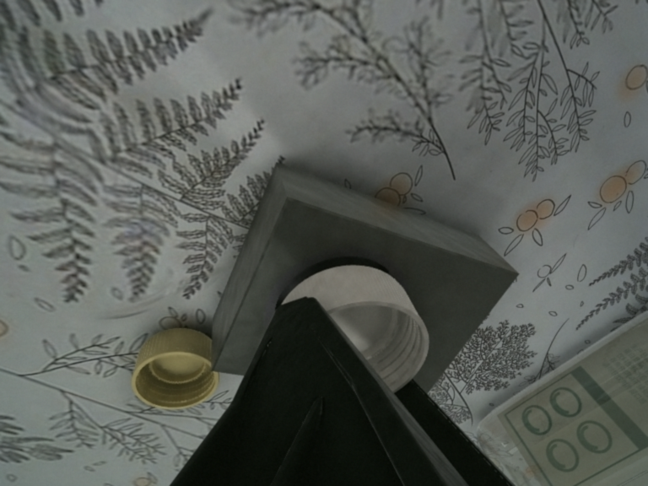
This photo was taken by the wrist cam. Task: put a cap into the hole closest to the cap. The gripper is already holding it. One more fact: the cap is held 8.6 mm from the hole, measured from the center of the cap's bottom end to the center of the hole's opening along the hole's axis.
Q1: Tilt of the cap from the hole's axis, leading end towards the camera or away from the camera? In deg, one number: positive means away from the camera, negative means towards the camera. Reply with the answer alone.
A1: -1
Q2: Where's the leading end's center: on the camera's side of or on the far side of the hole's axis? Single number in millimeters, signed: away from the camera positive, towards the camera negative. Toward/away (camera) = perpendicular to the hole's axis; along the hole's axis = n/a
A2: -4.8
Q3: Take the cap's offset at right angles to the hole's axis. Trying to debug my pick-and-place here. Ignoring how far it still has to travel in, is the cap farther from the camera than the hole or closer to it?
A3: Closer
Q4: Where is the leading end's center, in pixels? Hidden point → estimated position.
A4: x=342, y=317
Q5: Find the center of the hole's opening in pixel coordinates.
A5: x=338, y=310
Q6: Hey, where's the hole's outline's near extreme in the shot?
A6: x=320, y=261
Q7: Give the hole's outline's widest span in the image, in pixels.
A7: 129 px
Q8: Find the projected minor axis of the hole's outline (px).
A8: 95 px
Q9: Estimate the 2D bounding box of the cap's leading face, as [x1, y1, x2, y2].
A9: [275, 263, 405, 364]
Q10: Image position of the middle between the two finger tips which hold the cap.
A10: x=372, y=335
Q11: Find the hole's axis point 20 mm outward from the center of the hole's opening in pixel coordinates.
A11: x=355, y=357
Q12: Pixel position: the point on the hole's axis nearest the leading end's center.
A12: x=345, y=329
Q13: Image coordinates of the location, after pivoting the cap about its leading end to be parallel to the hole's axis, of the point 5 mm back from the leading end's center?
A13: x=346, y=329
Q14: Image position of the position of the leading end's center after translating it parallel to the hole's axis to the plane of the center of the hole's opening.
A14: x=335, y=299
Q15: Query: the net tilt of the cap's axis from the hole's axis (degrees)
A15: 2°
